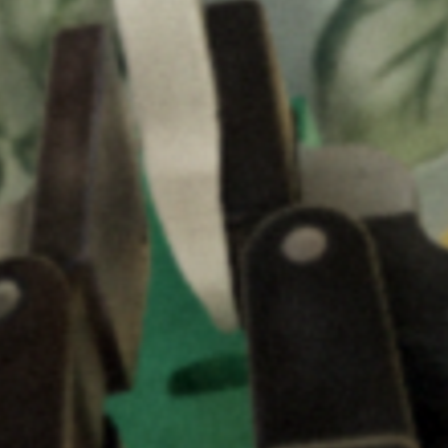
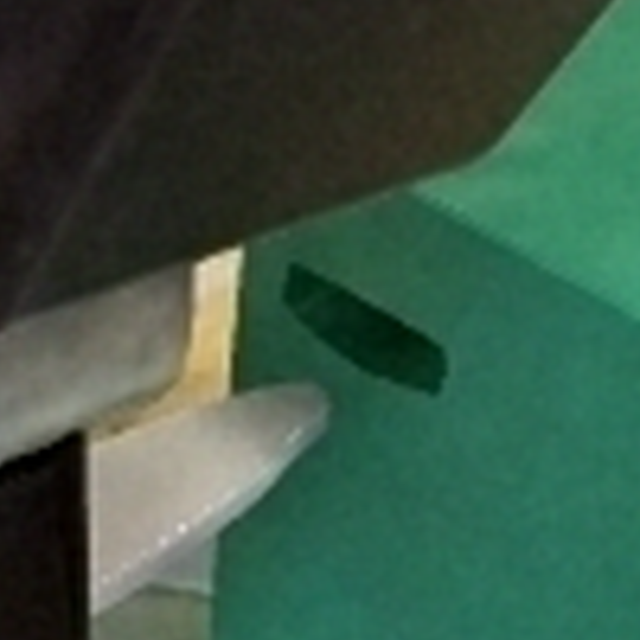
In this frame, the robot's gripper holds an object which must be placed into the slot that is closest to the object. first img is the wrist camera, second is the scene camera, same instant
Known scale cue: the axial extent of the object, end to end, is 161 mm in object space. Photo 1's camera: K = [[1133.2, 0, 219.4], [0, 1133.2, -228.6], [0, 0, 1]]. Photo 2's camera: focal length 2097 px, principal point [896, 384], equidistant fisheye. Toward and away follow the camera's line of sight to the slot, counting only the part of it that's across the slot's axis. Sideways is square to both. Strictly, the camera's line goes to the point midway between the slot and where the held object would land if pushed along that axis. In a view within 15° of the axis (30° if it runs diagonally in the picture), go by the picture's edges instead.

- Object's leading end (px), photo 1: [231, 324]
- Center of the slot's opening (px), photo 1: [219, 372]
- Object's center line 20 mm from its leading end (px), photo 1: [203, 209]
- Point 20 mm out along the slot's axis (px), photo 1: [173, 262]
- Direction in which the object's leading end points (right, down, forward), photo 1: [0.19, 0.93, 0.32]
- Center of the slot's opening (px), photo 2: [362, 334]
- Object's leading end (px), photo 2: [318, 401]
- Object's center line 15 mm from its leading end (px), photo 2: [156, 492]
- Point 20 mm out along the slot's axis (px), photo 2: [162, 463]
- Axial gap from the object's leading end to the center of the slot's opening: 1.7 mm
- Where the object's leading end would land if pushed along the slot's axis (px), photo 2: [333, 391]
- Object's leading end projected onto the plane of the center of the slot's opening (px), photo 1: [234, 333]
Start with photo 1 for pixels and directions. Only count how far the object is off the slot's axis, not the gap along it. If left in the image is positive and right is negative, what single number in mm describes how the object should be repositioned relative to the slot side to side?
+4.0 mm
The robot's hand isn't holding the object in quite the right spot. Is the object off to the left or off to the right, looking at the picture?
It's off to the right.
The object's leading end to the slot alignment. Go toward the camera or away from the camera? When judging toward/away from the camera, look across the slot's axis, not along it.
Toward
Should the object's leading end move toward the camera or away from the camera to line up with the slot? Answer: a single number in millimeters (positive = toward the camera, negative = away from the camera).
4.9
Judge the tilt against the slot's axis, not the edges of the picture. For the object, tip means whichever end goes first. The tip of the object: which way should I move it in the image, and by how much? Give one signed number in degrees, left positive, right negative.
-7°
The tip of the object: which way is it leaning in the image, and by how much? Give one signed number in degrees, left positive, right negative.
7°
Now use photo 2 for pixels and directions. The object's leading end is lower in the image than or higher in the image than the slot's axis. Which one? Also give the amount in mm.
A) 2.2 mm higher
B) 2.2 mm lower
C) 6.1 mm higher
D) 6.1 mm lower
B
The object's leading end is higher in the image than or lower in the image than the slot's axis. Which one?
Lower
